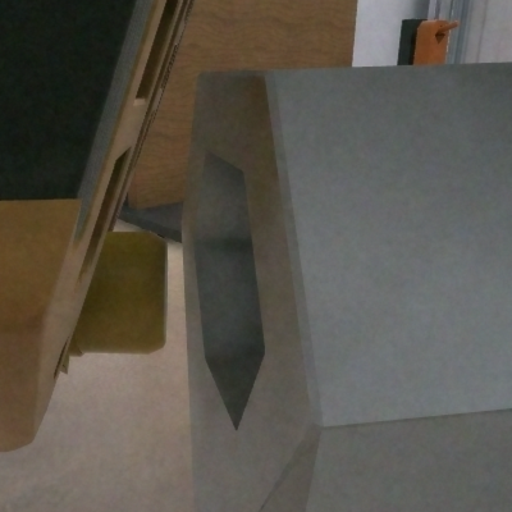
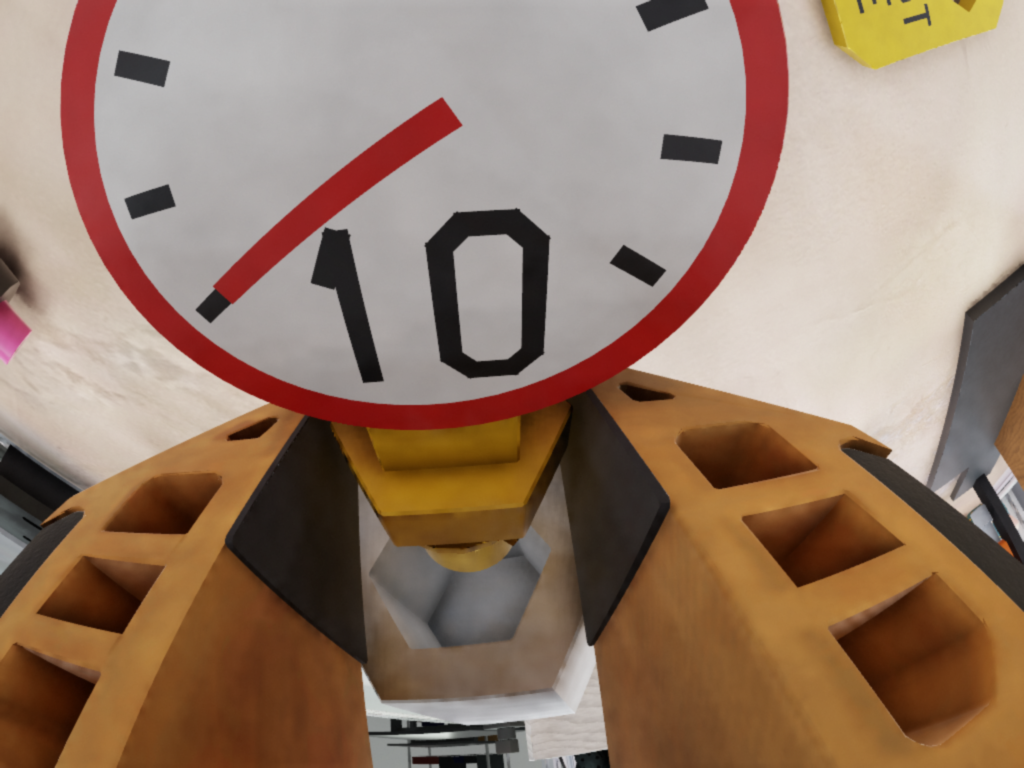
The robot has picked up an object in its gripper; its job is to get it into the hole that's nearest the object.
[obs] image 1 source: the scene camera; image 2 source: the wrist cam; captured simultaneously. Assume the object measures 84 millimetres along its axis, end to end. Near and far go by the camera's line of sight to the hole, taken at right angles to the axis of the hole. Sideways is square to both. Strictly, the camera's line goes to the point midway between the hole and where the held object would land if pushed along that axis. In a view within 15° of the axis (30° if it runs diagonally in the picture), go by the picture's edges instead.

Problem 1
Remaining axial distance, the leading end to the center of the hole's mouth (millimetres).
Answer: 6 mm
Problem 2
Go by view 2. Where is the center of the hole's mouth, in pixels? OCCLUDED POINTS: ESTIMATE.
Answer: (455, 564)
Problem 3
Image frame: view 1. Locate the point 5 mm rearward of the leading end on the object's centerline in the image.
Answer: (125, 292)
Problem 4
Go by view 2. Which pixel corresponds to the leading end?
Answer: (469, 533)
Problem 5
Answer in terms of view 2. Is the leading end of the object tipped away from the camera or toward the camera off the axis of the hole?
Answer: Away
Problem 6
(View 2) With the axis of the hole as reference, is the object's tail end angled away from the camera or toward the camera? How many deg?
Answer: 6 degrees toward
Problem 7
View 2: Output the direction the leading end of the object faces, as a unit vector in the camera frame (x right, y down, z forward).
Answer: [0.00, 0.70, 0.71]
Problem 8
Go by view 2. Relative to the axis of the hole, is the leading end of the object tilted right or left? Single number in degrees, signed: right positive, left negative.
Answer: -8
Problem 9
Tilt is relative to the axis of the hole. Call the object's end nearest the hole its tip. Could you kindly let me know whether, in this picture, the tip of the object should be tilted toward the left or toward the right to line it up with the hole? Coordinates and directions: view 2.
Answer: The tip should be tilted toward the right.
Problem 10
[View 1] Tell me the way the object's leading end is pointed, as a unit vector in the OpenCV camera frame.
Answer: [1.00, 0.02, -0.06]
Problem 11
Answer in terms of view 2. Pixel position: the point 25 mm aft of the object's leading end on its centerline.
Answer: (452, 437)
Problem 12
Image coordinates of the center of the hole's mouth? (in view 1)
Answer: (220, 283)
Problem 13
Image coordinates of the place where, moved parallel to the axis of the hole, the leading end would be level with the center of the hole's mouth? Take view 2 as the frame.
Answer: (477, 548)
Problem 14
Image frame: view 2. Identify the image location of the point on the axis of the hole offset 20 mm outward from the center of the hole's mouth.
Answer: (414, 506)
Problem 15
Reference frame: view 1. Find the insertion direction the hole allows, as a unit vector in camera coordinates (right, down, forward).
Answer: [0.99, -0.06, 0.09]
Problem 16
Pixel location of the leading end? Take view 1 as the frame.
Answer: (166, 293)
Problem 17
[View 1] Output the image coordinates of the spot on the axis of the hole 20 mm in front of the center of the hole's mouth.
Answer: (45, 296)
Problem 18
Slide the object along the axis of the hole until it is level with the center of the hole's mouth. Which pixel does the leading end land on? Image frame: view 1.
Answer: (212, 289)
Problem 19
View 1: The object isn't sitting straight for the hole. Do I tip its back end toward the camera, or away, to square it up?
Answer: Toward
